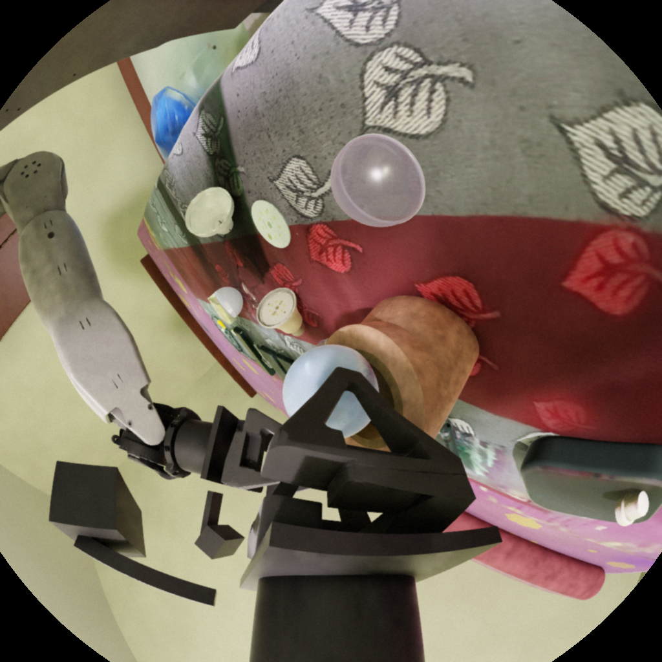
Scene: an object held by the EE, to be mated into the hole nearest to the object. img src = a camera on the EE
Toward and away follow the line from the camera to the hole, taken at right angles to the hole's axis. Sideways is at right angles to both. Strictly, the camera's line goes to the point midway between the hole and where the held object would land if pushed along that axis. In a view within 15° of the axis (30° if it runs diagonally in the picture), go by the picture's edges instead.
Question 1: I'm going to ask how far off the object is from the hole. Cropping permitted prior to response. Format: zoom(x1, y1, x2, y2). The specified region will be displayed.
zoom(240, 280, 430, 470)
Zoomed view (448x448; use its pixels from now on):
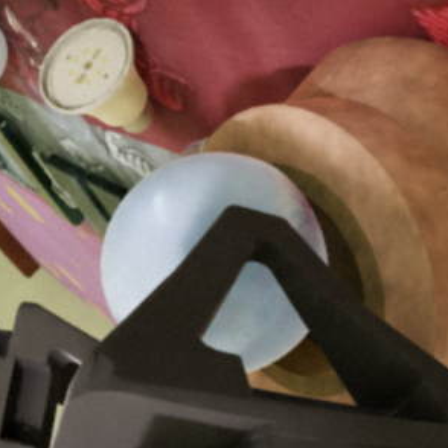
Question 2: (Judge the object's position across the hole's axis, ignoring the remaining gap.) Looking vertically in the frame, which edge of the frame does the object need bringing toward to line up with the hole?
The bottom edge
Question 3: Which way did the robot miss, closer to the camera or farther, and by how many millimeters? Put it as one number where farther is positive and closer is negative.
-9 mm
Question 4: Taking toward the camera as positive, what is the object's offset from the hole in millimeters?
9 mm
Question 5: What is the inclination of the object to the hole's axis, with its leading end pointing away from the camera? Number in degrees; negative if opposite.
6
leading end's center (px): (247, 254)
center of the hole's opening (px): (285, 284)
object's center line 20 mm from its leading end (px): (193, 271)
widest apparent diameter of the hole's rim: 198 px
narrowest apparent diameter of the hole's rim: 131 px
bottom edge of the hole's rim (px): (319, 379)
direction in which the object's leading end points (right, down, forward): [0.73, -0.08, 0.68]
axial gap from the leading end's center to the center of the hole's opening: 16 mm
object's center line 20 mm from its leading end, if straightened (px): (189, 273)
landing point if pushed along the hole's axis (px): (289, 240)
